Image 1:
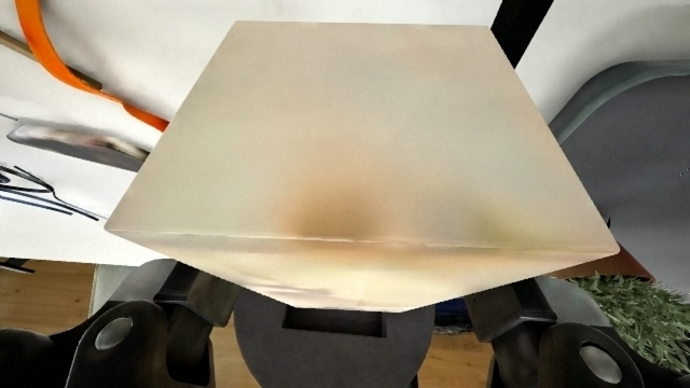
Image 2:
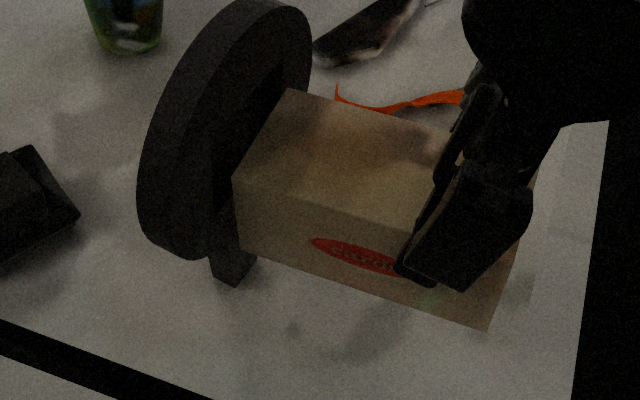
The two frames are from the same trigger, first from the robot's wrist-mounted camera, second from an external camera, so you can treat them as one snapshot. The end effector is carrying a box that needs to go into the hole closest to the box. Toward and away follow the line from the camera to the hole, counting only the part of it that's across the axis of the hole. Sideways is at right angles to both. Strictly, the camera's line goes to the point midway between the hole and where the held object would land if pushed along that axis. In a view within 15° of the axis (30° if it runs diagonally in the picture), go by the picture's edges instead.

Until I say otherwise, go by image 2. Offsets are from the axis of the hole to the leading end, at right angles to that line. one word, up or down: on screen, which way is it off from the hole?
down

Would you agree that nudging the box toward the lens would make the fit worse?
No

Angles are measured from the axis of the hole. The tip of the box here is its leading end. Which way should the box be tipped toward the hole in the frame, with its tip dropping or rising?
rising
